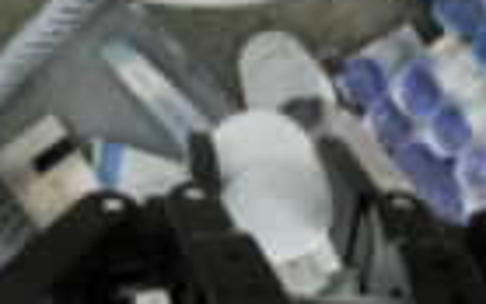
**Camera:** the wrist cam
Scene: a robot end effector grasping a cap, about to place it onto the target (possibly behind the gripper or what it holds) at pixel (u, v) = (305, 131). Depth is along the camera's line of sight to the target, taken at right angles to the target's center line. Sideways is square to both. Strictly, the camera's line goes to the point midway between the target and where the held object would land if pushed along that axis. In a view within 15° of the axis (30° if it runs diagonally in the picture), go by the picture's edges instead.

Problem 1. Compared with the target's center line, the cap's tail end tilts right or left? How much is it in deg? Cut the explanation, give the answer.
right, 1°
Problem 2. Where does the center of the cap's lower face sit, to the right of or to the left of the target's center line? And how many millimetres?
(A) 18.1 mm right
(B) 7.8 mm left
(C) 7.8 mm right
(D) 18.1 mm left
D
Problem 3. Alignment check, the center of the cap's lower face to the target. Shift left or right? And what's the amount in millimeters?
right, 18.1 mm
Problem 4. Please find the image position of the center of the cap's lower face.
(256, 157)
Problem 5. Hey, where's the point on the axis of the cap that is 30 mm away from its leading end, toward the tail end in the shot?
(270, 204)
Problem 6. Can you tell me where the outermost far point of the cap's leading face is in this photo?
(272, 200)
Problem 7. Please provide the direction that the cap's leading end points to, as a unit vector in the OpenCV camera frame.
[0.07, -0.36, 0.93]
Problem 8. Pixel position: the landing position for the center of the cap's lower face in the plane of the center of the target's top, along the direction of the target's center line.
(251, 137)
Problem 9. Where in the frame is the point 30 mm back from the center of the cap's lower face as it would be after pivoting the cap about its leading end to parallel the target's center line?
(265, 198)
